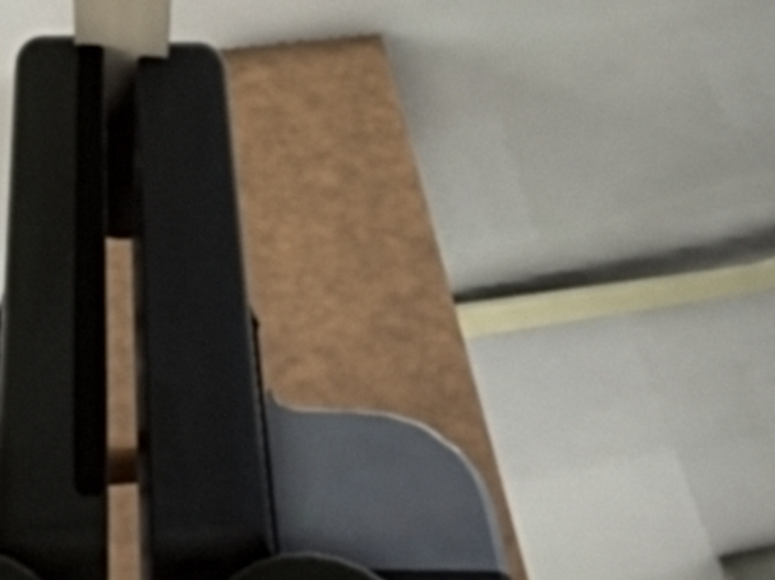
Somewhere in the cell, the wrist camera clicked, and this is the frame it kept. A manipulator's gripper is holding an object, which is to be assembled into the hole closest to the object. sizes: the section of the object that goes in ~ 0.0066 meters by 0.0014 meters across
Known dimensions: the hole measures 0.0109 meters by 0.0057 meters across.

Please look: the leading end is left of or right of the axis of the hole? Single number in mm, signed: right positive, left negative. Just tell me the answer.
1.0
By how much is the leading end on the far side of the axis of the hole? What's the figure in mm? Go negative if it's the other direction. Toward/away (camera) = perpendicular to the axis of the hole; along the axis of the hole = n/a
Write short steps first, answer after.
Leading end at [118, 234], hole at [135, 461]
Gap along the axis ≈ 50.5 mm
Pushed straight in, it lands at [148, 494]
Its miss has a component of 34.1 px closer to the camera
Scale that way ≈ 8.06 px/mm
Offset = 34.1 / 8.06 = 4.2 mm
Answer: -4.2
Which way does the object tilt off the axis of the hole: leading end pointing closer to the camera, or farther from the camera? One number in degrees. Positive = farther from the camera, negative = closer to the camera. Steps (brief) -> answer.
If it were straight, the object would be seen about 36° from end-on
It's seen about 39° from end-on
Its back end leans 39 - 36 = 3° farther from the camera, so its leading end points closer to the camera
Answer: -3
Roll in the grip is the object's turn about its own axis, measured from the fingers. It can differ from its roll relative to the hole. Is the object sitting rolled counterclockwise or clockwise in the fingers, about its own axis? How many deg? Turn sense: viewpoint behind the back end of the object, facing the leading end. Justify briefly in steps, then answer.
Across its leading end, its midline runs from [85, 231] to [152, 237]
Square in the fingers, that would run from [85, 234] to [152, 234]
So it's rolled about 6° clockwise
Answer: 6 degrees clockwise
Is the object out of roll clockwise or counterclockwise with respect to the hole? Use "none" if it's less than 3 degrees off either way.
clockwise
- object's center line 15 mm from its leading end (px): [120, 105]
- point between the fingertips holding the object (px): [118, 138]
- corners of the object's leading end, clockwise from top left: [86, 225], [152, 231], [151, 243], [84, 238]
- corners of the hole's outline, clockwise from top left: [87, 442], [180, 435], [185, 480], [90, 487]
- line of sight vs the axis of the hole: 26 degrees
